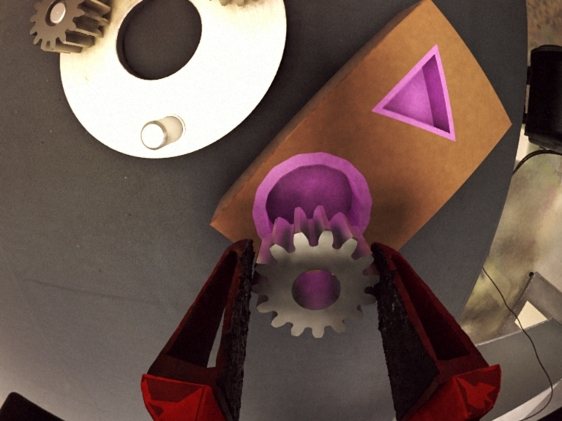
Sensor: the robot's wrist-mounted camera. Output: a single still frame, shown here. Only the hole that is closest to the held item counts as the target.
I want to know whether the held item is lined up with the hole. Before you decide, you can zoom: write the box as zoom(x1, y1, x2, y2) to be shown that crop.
zoom(210, 150, 430, 370)
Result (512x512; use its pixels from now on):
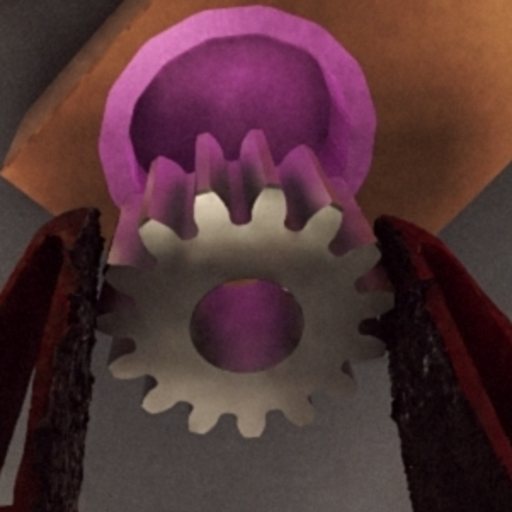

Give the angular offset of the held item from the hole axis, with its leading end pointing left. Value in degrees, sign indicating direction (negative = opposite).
-3

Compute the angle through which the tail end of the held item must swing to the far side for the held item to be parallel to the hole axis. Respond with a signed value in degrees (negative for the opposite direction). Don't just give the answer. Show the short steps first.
If it were straight, the held item would be seen about 33° from end-on
It's seen about 27° from end-on
Its tail end leans 33 - 27 = 6° to the near side, so its leading end points to the far side
Answer: 6

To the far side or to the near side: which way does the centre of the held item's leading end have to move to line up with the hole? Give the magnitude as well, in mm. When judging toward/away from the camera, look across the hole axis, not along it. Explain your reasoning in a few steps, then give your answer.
Leading end at (238, 246), hole at (241, 146)
Gap along the axis ≈ 24.4 mm
Pushed straight in, it lands at (220, 184)
Its miss has a component of 29.3 px to the far side
Scale that way ≈ 4.43 px/mm
Offset = 29.3 / 4.43 = 6.6 mm
Answer: 6.6 mm to the near side
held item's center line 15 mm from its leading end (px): (243, 290)
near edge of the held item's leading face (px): (200, 133)
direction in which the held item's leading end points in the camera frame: [0.05, -0.29, 0.96]
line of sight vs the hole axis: 25 degrees
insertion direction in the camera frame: [-0.05, -0.38, 0.92]
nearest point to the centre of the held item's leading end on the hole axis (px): (264, 203)
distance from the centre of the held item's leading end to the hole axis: 9.3 mm
